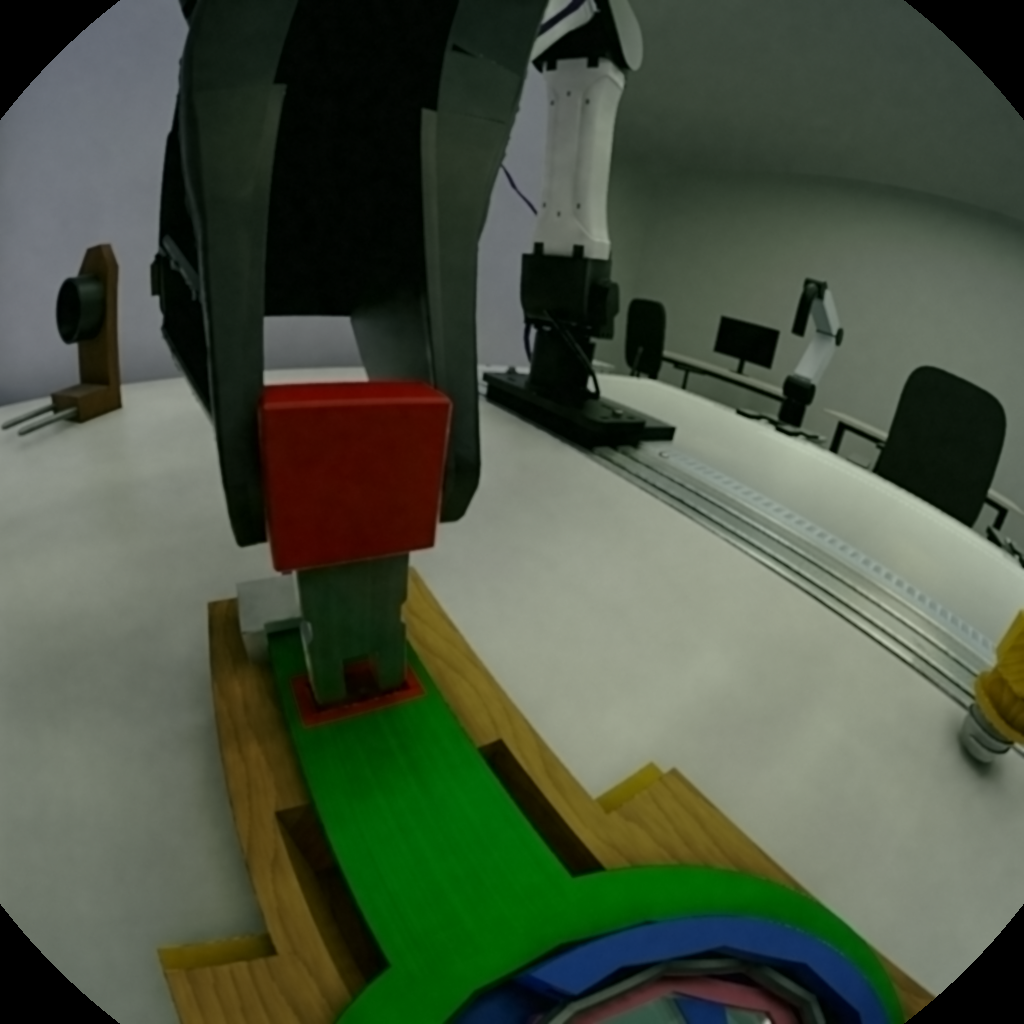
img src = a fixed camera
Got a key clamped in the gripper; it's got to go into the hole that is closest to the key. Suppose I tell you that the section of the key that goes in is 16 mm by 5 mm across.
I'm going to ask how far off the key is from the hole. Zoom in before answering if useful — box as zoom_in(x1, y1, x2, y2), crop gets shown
zoom_in(150, 330, 620, 800)
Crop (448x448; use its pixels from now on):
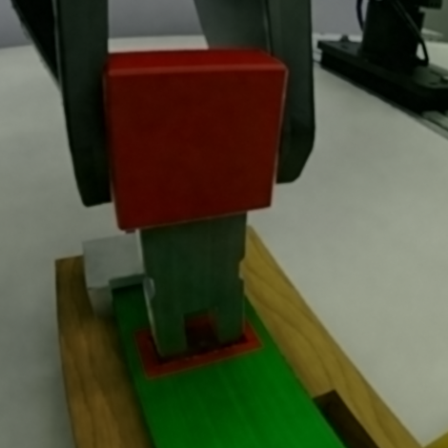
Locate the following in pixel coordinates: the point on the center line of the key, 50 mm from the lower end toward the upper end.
[192, 73]
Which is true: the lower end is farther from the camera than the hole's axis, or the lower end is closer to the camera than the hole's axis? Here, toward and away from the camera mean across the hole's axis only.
Closer
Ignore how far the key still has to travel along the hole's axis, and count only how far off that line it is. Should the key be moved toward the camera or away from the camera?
away from the camera
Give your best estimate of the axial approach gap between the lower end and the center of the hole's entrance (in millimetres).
0.8 mm
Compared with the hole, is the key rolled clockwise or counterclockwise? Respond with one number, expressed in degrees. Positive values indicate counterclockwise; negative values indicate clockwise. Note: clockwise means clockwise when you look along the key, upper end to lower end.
-1
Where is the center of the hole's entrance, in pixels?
[196, 340]
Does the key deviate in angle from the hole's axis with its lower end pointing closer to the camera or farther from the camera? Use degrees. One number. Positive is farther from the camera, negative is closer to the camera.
0
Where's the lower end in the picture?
[199, 347]
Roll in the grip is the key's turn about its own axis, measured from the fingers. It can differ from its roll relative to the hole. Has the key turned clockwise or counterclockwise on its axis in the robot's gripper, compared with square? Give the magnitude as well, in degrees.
Counterclockwise, 1°
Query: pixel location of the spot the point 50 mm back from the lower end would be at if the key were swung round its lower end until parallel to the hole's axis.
[188, 72]
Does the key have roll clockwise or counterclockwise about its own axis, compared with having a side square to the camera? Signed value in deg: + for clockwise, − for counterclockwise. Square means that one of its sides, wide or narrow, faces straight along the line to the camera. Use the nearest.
-14
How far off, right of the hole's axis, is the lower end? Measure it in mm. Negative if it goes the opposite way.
0.3
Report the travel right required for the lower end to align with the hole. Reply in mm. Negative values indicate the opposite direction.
-0.3
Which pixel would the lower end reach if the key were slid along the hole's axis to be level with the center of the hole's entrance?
[199, 349]
